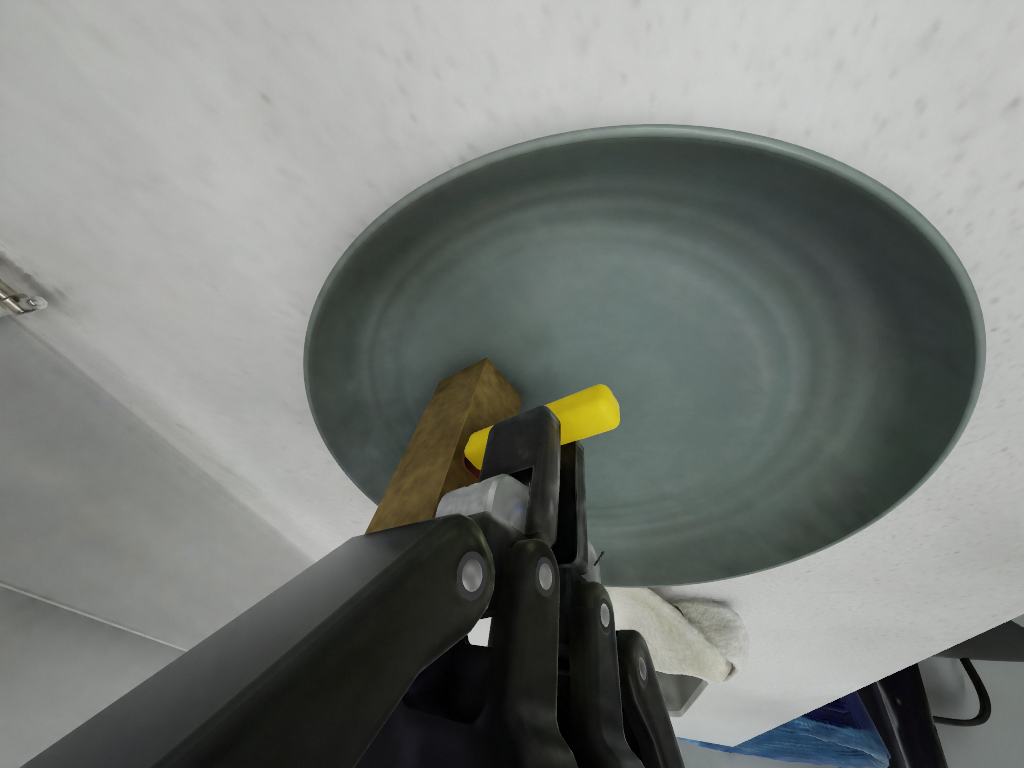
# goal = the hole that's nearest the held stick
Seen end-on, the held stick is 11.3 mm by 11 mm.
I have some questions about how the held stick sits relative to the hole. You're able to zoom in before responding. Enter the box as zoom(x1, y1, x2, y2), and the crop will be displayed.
zoom(410, 410, 510, 510)
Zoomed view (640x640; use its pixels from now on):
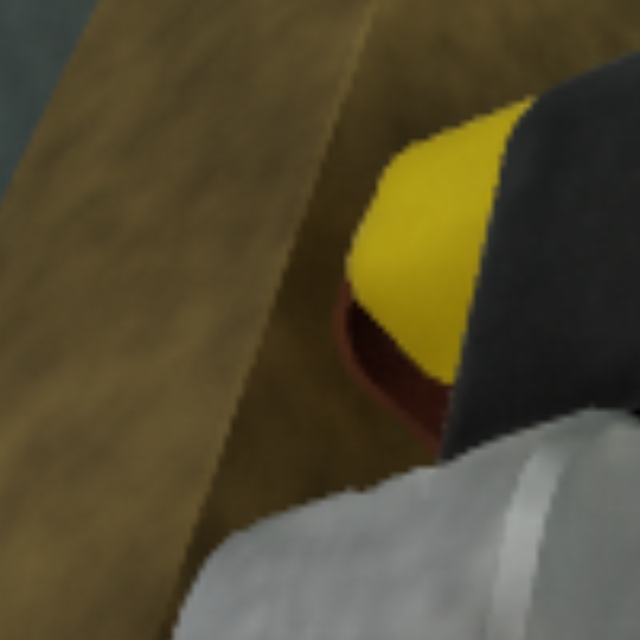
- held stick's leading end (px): [406, 274]
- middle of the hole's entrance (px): [426, 321]
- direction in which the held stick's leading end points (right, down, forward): [-0.80, 0.36, 0.48]
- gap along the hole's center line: 2.8 mm
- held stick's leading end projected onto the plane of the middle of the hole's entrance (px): [369, 288]
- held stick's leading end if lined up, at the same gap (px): [463, 308]
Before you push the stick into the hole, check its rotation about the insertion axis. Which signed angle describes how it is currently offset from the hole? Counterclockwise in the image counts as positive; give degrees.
-5°
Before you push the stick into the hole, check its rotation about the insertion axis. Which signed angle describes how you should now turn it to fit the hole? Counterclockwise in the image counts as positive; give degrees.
+5°
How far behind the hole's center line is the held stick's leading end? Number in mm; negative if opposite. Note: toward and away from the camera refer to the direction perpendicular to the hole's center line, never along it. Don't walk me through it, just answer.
-4.0
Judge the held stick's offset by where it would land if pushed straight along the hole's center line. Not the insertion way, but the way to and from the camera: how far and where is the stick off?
4.0 mm too close to the camera
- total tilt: 1°
